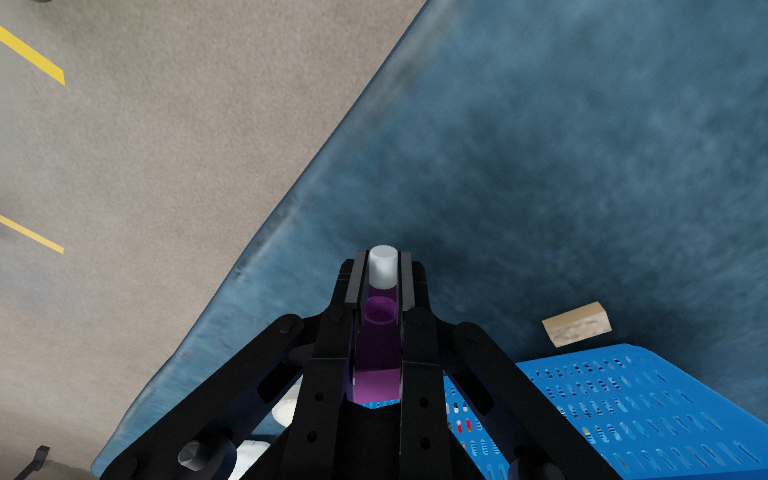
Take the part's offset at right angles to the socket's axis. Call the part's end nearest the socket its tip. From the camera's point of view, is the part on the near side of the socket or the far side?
The near side.
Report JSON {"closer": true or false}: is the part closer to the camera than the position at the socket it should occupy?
{"closer": true}
